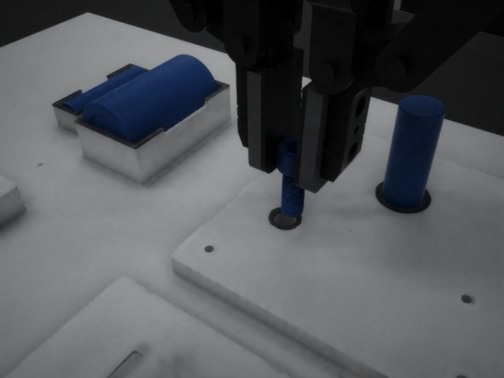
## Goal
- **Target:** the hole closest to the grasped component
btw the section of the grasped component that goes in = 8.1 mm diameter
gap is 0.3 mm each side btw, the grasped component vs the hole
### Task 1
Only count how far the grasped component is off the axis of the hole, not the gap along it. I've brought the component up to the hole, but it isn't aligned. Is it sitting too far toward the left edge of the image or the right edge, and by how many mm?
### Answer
The right edge, 2 mm
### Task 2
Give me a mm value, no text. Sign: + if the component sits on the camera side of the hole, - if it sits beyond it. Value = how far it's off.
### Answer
4
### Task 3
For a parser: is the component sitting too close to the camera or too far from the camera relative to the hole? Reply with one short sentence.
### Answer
It is too close to the camera.
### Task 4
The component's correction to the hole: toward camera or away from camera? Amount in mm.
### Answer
Away from camera, 4 mm.
